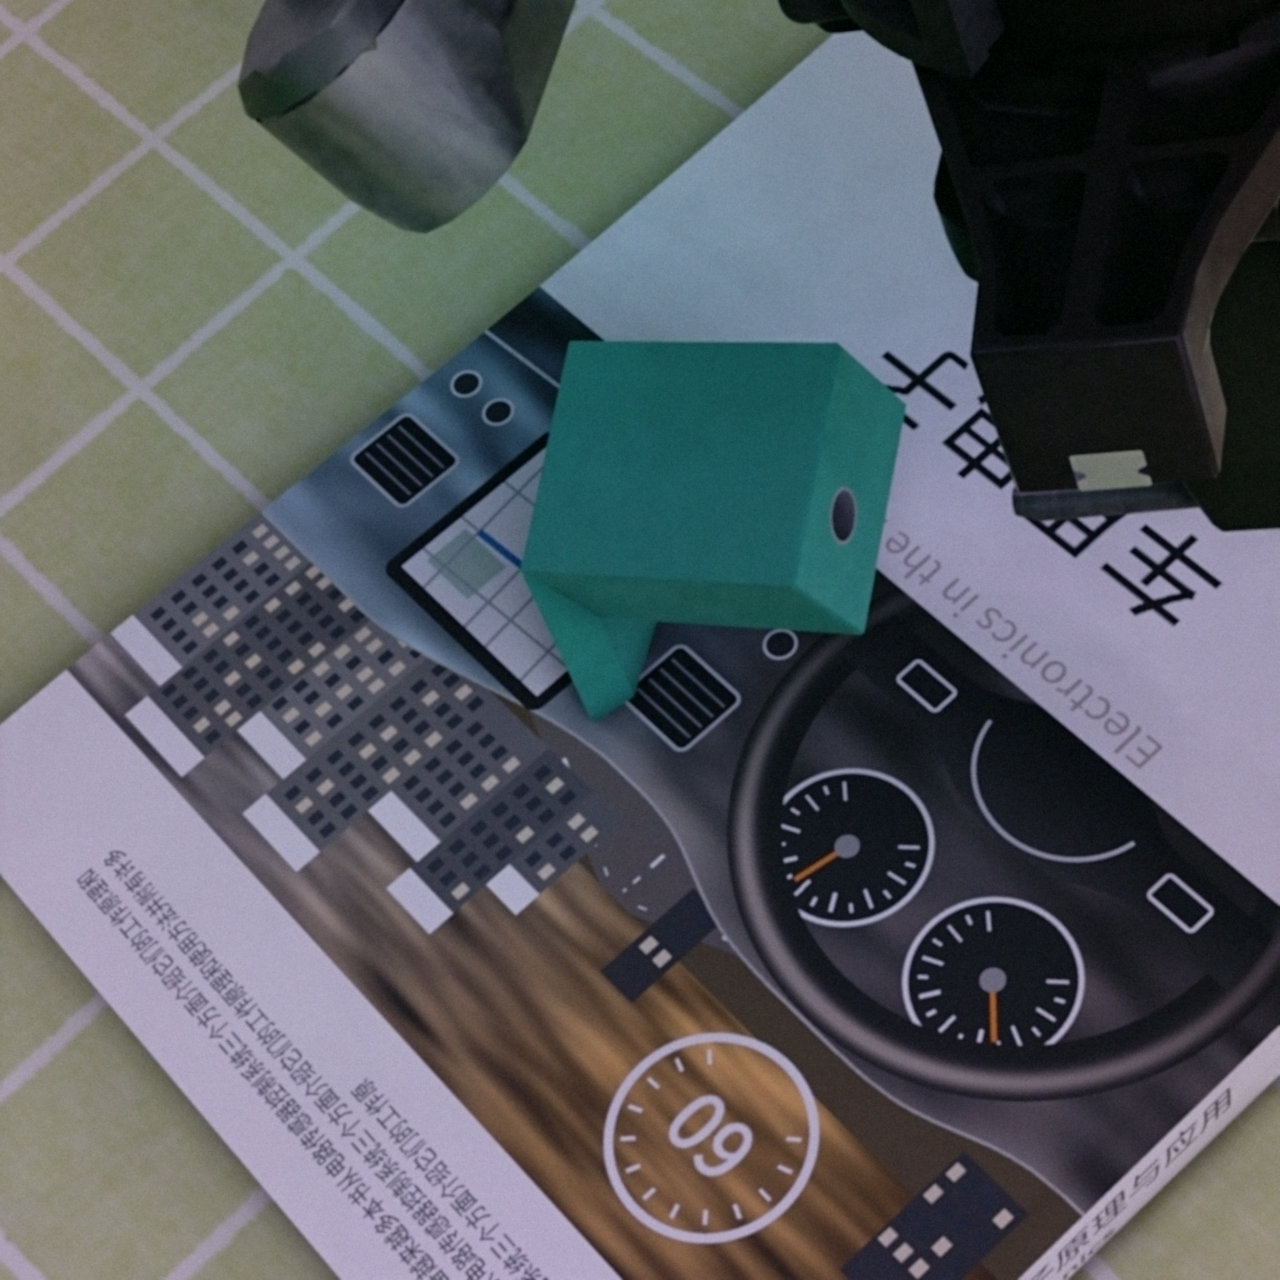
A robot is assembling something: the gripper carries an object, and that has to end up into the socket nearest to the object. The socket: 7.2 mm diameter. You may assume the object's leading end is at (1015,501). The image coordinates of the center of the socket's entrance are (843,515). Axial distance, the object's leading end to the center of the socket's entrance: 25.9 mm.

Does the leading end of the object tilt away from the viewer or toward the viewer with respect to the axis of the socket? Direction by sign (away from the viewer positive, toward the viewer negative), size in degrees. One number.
-8
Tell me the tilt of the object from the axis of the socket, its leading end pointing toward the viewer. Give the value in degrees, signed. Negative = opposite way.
8
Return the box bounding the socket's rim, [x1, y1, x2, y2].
[832, 490, 854, 540]
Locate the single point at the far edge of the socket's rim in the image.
(855,516)
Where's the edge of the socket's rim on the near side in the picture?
(832,515)
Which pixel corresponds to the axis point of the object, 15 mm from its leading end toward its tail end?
(1124,491)
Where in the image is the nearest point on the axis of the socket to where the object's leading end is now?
(1013,522)
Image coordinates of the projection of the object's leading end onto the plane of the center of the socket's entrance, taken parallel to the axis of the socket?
(845,495)
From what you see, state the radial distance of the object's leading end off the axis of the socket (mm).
3 mm
